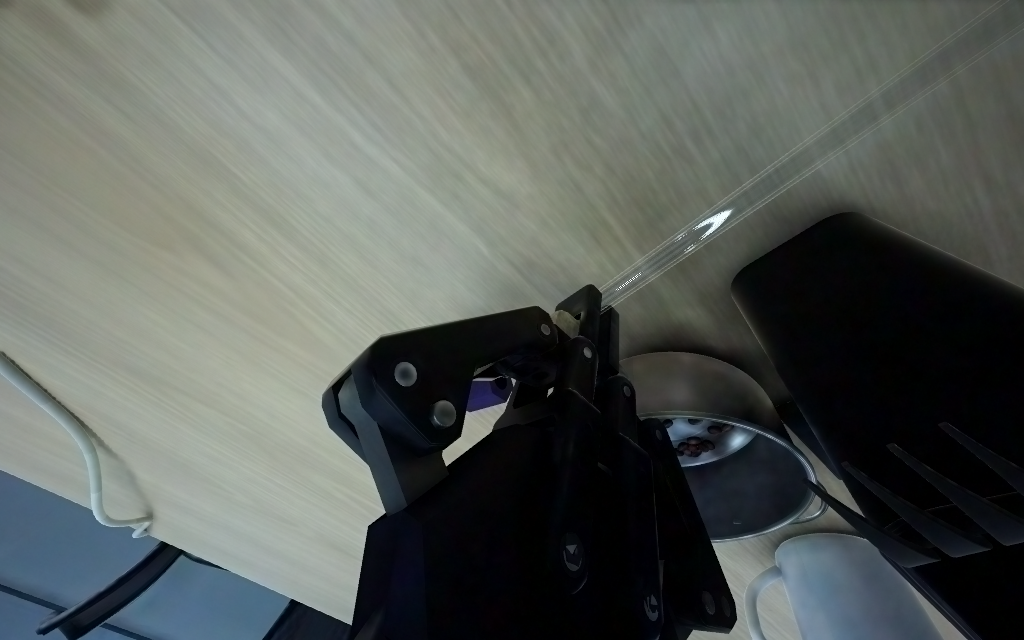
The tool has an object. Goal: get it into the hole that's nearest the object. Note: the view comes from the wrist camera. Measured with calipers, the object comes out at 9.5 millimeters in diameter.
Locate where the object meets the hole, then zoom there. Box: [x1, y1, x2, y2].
[450, 300, 550, 400]
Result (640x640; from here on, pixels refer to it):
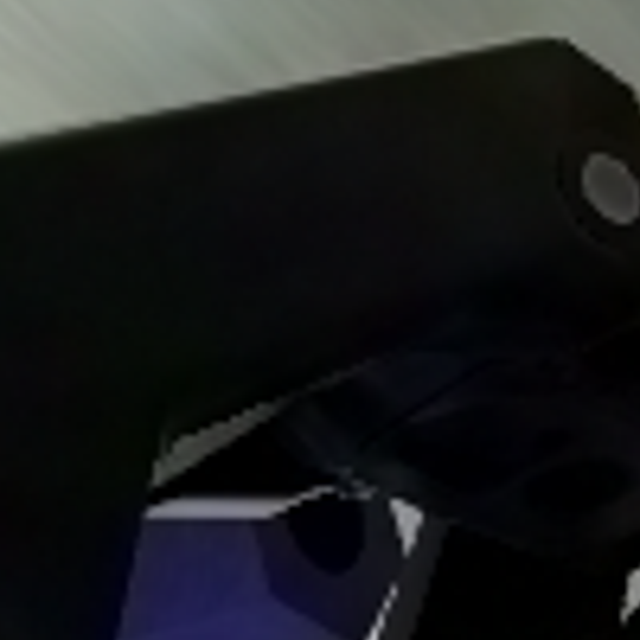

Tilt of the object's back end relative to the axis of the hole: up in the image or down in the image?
up

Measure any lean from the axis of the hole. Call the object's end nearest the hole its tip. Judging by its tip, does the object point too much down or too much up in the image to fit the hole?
down

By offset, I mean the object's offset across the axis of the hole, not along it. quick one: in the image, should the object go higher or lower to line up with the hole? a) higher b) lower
b

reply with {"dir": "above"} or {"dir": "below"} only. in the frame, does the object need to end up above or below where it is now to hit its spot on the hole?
{"dir": "below"}

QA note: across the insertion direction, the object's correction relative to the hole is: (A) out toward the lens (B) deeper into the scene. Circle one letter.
B

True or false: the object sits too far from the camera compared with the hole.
False
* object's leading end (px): (334, 448)
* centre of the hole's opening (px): (322, 502)
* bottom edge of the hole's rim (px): (344, 572)
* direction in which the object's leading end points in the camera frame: [-0.69, 0.54, 0.47]
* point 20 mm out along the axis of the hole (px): (529, 437)
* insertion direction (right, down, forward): [-0.82, 0.33, 0.46]
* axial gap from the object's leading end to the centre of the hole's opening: 4.2 mm
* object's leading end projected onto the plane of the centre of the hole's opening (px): (292, 462)
